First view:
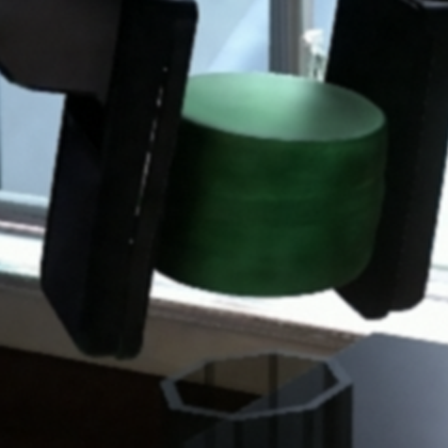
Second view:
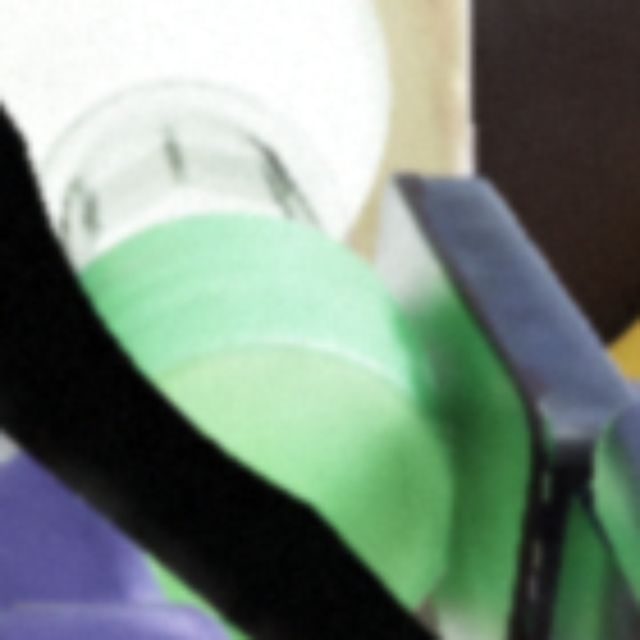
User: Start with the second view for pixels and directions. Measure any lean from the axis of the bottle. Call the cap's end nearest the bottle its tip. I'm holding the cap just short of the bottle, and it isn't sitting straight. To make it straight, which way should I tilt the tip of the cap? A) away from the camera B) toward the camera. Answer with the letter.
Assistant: A
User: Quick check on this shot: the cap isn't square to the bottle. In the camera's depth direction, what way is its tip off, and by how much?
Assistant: Toward the camera, 10°
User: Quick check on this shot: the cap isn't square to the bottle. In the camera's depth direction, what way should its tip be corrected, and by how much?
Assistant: Away from the camera, 10°
